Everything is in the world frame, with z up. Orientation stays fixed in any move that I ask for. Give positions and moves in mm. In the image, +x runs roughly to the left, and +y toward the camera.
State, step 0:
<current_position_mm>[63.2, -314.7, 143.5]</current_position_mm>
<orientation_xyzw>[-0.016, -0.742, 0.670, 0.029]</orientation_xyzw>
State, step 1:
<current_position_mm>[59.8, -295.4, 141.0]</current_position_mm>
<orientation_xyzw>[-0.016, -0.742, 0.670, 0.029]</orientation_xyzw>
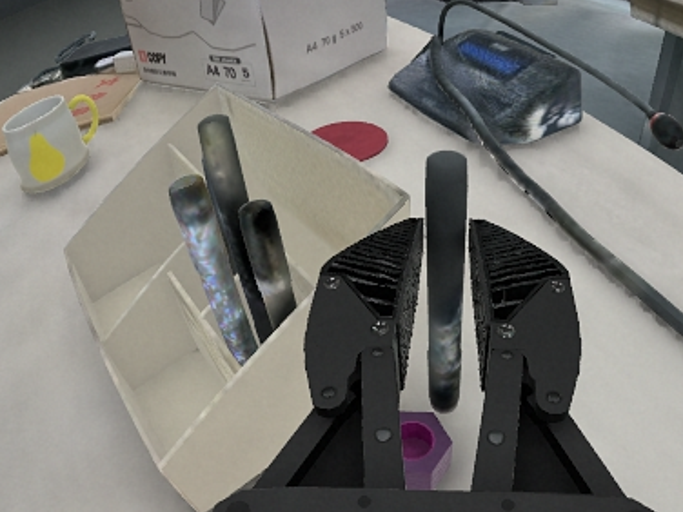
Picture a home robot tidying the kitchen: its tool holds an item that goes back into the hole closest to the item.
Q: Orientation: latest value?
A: [-0.016, -0.742, 0.670, 0.029]

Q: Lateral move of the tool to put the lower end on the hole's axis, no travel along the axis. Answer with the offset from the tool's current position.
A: [17.0, 19.1, 0.0]
